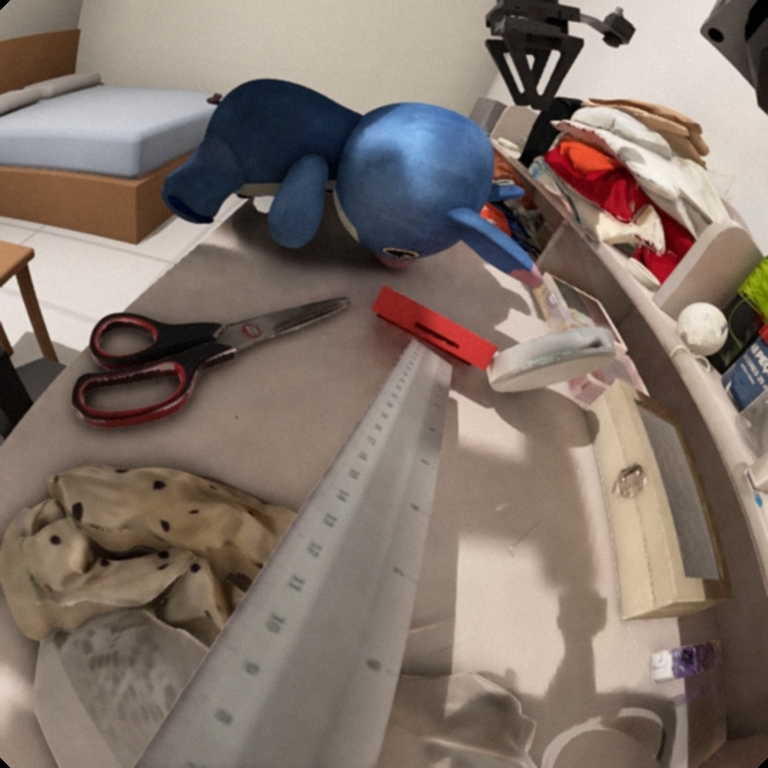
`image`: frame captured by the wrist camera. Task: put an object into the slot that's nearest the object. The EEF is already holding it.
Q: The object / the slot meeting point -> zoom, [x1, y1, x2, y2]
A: [350, 300, 500, 450]
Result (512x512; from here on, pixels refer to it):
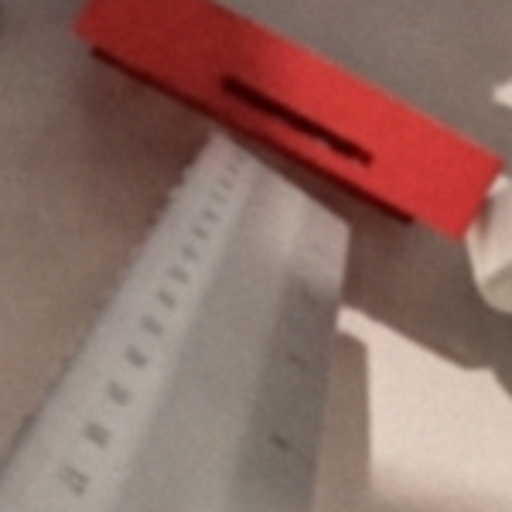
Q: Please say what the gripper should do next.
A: Tilt the object's rear end 7° to the right and 9° toward the top of the picture, pivoting on its leading end. Turn it 7° anticlockwise, as seen from its rear end. Shift the object 3 mm to the right and 12 mm toward the top of the picture. Then push it straight in.
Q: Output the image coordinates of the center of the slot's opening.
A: [296, 121]
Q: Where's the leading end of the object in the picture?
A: [279, 182]
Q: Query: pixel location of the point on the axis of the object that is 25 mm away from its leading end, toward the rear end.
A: [267, 217]
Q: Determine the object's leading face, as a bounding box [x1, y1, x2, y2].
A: [206, 128, 351, 236]
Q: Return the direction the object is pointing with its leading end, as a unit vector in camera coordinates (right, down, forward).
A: [0.21, -0.33, 0.92]
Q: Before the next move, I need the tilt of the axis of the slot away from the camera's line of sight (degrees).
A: 4
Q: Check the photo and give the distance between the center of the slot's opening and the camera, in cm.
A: 24.8 cm
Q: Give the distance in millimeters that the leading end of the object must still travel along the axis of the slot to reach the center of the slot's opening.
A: Hard to tell when looking along the axis: roughly 0 to 22 mm. A side view would help.
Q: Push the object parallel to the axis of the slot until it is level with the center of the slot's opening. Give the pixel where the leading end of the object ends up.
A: [278, 181]
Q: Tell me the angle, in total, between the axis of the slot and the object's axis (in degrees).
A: 12
